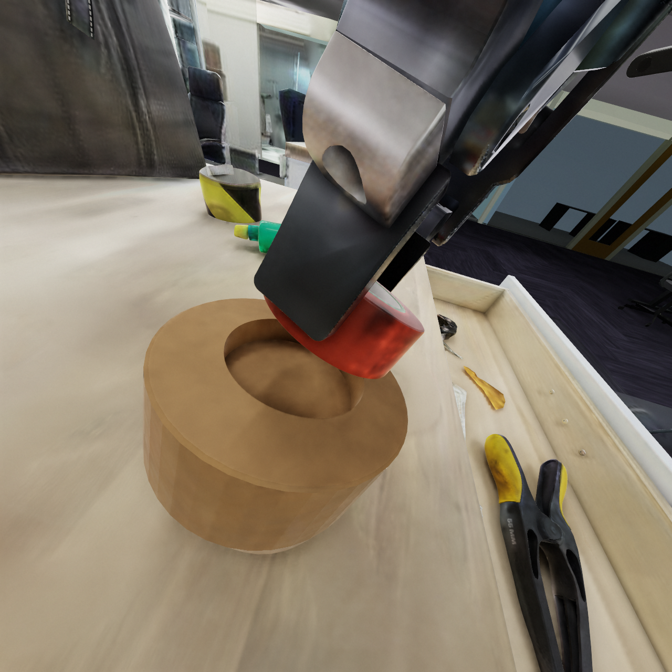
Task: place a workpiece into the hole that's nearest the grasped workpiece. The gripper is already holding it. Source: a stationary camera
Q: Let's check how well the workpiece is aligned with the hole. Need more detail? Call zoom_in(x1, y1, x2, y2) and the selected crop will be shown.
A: zoom_in(90, 200, 440, 550)
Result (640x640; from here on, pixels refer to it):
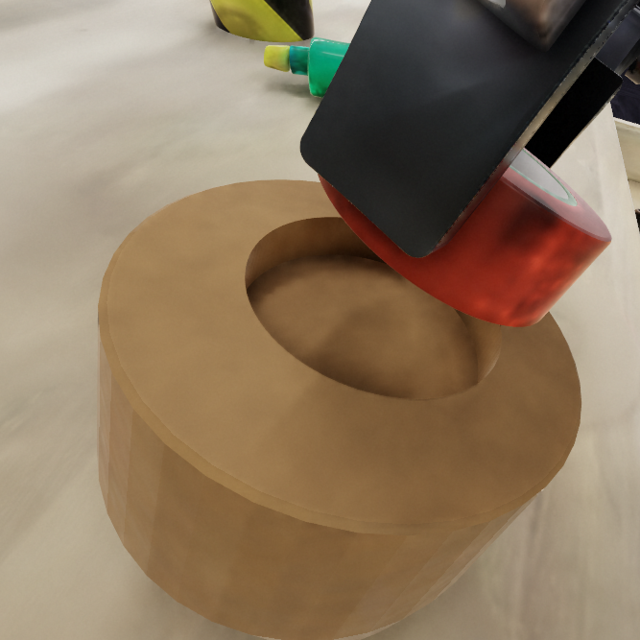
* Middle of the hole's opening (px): (388, 287)
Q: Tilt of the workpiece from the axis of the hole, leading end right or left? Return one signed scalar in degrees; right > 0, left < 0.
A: -12
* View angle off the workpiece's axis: 70°
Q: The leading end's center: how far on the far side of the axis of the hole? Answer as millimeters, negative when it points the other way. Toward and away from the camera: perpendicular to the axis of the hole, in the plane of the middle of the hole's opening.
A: 3.4
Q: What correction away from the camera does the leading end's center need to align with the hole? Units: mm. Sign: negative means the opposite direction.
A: -3.4
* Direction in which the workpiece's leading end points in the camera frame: [-0.58, 0.72, 0.38]
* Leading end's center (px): (440, 223)
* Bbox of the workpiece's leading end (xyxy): [313, 140, 543, 329]
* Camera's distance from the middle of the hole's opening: 8.4 cm
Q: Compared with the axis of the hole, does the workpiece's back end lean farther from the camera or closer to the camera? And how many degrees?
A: 3° farther
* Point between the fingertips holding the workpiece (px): (437, 204)
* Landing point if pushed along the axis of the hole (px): (410, 287)
